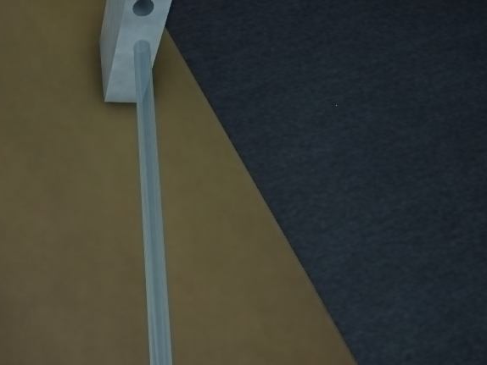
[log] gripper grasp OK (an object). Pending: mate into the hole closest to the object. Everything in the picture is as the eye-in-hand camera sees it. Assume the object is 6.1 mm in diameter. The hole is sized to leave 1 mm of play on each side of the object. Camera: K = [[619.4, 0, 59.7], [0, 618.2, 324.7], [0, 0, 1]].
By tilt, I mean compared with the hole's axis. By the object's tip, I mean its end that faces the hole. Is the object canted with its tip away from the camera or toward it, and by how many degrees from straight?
Tip away from the camera, 5°

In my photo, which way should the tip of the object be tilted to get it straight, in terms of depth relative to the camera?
Toward the camera

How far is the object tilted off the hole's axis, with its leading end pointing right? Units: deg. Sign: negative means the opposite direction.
2

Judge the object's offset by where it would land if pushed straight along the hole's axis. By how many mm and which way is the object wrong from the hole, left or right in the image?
2 mm left

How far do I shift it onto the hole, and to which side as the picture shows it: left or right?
2 mm to the right

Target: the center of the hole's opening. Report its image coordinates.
[143, 7]

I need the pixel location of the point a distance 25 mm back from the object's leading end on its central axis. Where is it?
[144, 95]

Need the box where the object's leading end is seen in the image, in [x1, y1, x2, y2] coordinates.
[133, 39, 150, 53]

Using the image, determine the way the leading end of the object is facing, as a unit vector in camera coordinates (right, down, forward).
[0.01, -0.90, 0.43]

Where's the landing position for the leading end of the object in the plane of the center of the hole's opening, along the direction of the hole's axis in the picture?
[137, 8]

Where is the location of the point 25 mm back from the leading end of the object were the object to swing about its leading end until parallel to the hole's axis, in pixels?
[147, 100]

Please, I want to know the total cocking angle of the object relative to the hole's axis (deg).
6°
